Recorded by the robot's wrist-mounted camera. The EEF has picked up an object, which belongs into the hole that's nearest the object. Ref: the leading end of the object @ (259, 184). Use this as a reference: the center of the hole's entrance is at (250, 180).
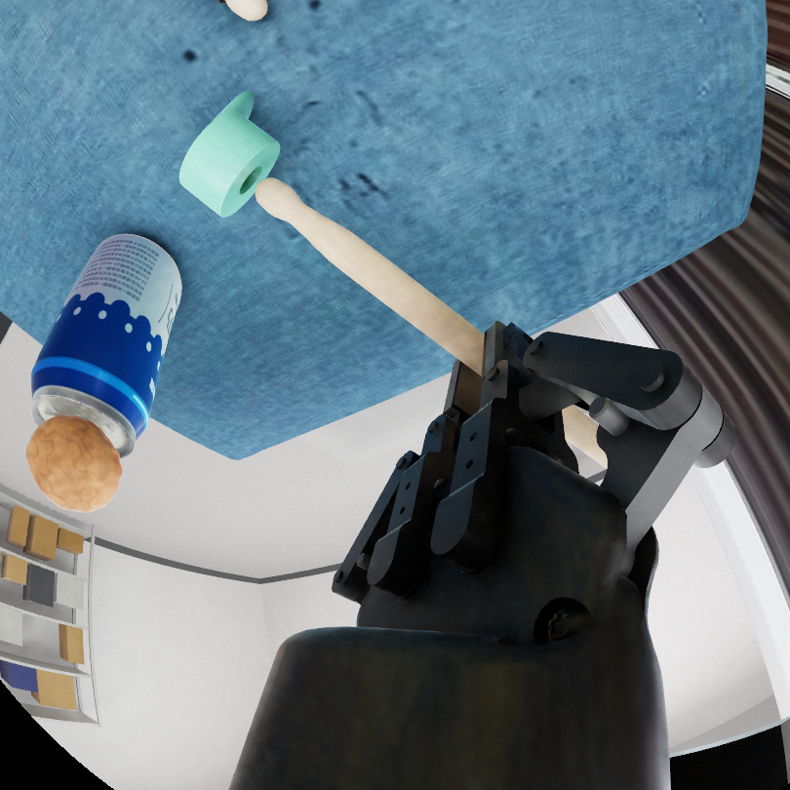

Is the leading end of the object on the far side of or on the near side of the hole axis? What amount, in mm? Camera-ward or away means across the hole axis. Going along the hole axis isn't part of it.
far side, 2 mm
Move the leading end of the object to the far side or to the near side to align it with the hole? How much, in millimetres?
near side, 2 mm
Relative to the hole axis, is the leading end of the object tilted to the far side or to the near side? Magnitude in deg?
far side, 8°
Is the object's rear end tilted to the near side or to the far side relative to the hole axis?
near side
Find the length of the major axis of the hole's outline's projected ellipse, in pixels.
36 px
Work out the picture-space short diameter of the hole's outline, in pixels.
9 px
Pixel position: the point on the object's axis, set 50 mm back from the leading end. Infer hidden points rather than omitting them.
(353, 257)
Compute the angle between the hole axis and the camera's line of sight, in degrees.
74°
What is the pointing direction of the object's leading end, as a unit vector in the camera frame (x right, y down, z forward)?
[-0.78, -0.60, -0.20]
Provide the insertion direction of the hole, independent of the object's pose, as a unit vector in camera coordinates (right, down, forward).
[-0.74, -0.57, -0.35]
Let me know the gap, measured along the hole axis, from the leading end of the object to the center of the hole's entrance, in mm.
4 mm
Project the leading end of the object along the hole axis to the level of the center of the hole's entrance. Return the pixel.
(252, 179)
